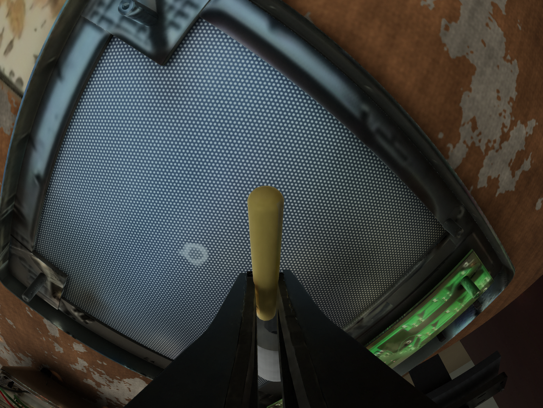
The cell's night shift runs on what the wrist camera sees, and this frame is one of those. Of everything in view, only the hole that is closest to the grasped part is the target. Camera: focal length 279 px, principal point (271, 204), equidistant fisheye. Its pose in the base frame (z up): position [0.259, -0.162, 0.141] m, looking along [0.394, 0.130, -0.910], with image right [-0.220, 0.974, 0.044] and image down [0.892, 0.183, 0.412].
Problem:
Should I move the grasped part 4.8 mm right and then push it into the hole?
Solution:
Not yet. Swing the grasped part's rear end 8° away from the camera, pivoting on its leading end. Then make that move, and push it straight in.
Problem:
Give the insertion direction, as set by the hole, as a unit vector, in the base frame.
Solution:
[0.94, 0.23, -0.24]
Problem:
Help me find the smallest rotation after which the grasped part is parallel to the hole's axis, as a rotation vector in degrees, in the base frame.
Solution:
[2, -8, 1]
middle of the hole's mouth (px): (277, 320)
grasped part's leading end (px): (265, 313)
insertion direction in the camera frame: [0.00, 0.78, 0.62]
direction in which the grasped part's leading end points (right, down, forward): [-0.01, 0.69, 0.72]
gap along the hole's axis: 5.9 mm
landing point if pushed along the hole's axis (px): (266, 320)
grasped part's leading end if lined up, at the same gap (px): (277, 313)
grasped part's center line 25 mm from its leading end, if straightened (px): (264, 277)
